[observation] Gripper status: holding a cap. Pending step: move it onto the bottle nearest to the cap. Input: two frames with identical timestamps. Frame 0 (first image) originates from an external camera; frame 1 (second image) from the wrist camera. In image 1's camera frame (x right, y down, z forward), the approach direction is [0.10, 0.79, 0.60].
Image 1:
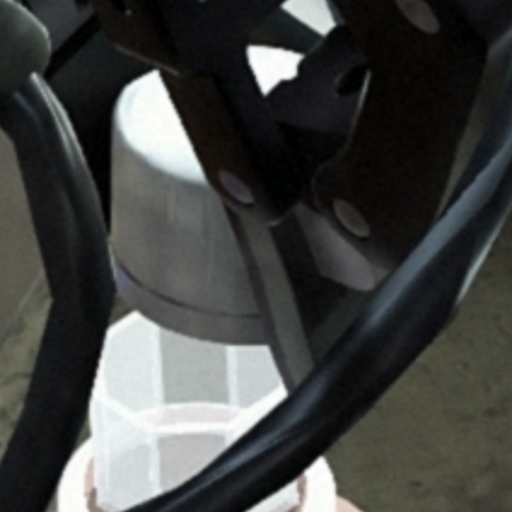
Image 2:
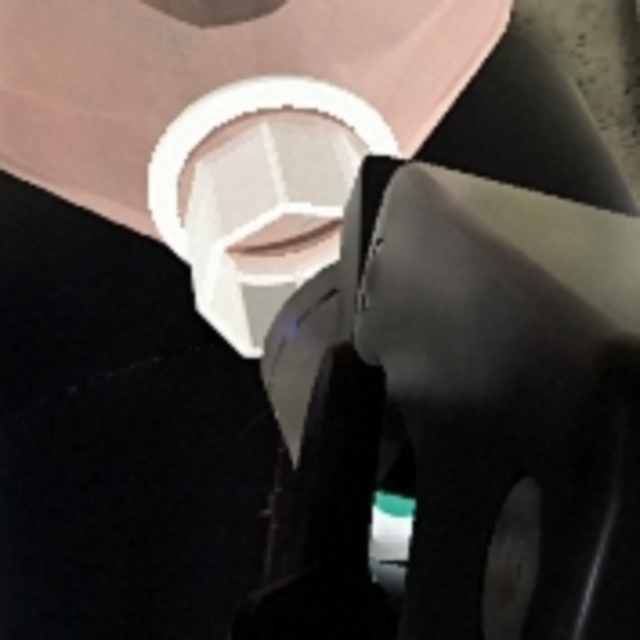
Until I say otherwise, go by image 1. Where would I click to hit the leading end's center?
x=245, y=266

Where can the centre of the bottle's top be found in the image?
x=191, y=363

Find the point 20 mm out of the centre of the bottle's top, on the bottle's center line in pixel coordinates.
x=181, y=228

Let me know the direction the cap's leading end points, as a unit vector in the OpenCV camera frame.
[0.03, 0.83, 0.55]

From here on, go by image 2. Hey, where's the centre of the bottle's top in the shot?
x=303, y=286

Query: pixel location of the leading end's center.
x=393, y=340

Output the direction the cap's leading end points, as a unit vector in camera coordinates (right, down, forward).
[-0.34, -0.66, 0.67]

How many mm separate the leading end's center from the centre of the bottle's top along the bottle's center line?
9 mm

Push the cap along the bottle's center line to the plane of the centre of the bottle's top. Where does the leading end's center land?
x=378, y=293

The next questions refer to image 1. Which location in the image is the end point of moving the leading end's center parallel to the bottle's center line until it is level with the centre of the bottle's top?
x=249, y=325

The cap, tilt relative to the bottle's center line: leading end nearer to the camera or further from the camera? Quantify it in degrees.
nearer, 4°

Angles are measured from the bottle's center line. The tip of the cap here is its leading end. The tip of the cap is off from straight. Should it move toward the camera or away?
away

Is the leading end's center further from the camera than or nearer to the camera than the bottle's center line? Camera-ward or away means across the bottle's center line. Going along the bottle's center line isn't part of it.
further

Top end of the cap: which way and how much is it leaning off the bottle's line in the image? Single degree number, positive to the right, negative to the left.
4°

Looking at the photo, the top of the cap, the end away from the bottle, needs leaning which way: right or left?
left

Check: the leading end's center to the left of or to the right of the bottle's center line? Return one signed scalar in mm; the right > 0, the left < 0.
7

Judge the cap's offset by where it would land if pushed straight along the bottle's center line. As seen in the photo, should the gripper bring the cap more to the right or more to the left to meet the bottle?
It should bring it more to the left.

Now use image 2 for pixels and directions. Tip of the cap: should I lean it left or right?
Right.

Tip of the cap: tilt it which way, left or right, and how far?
5° to the right
